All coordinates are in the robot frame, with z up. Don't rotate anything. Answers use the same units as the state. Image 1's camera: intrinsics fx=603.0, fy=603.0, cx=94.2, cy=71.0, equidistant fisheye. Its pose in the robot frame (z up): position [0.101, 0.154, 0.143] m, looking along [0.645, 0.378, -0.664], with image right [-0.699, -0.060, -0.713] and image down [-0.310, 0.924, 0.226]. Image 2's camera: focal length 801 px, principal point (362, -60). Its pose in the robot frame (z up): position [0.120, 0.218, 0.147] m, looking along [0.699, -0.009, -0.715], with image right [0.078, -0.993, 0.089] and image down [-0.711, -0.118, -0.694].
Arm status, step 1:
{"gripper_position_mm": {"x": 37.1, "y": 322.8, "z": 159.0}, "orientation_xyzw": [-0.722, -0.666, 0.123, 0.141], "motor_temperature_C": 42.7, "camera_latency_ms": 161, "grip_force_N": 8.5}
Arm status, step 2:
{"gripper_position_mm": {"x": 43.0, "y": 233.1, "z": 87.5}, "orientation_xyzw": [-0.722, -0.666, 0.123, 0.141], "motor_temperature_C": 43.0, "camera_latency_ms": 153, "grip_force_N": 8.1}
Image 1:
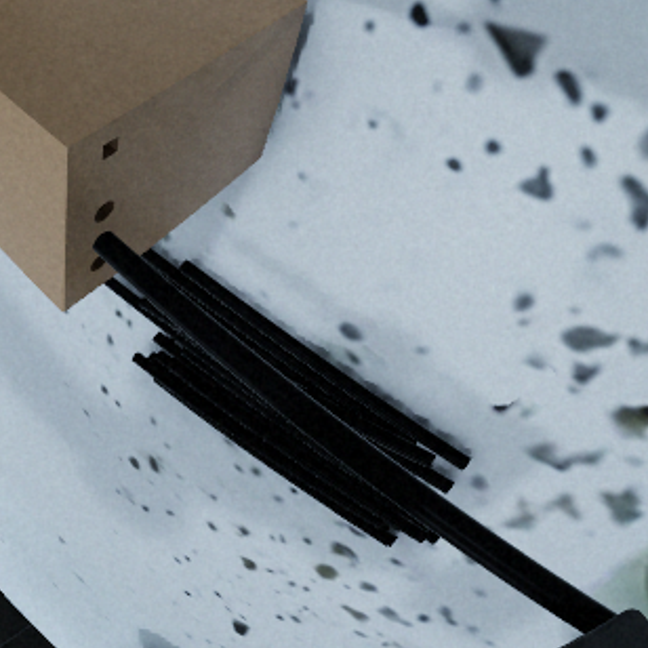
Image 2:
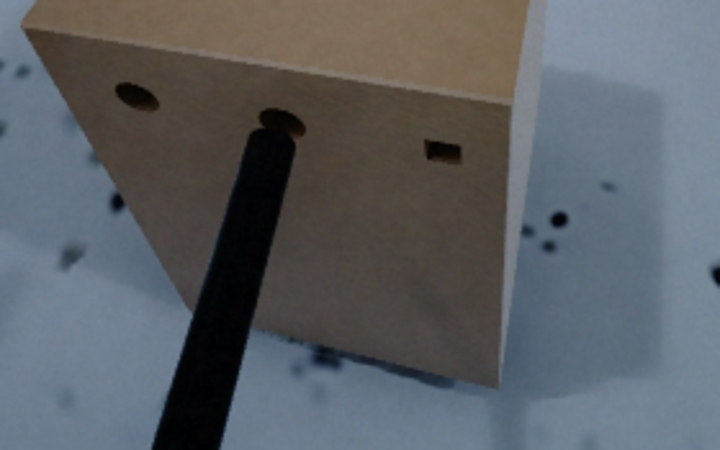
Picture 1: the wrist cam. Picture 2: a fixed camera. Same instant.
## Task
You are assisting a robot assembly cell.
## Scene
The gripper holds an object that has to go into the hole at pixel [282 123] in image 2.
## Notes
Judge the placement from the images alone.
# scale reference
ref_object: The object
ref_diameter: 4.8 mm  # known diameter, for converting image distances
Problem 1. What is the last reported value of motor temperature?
43.0 C
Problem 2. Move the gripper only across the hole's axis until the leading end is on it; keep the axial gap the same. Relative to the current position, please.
{"x": 0.2, "y": 1.0, "z": -6.8}
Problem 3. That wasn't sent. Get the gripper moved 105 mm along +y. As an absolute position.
{"x": 43.0, "y": 338.1, "z": 87.5}
